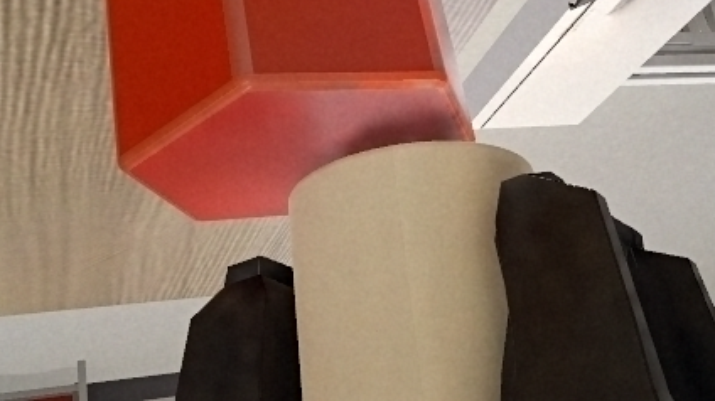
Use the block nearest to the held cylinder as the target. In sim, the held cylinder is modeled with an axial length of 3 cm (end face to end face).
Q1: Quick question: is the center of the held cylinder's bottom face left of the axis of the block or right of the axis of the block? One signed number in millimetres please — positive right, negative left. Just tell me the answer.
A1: 11

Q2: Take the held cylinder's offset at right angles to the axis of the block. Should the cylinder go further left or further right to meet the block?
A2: left

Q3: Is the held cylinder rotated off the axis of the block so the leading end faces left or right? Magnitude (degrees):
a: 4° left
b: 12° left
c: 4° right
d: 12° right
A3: c

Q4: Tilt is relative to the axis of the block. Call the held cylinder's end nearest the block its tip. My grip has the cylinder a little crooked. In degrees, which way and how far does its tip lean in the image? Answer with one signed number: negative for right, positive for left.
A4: -4°

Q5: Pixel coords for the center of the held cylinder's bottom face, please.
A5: (410, 187)

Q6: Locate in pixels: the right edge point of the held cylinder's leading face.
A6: (532, 173)

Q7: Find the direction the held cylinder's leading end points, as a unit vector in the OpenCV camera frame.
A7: [-0.11, -0.90, 0.43]

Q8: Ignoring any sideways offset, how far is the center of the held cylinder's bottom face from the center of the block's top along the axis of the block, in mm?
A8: 6 mm

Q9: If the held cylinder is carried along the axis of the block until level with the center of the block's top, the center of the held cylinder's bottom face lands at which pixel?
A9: (401, 143)

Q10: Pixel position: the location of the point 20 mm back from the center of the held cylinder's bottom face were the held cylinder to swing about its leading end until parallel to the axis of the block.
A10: (447, 360)

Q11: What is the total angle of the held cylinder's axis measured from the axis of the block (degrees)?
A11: 4°
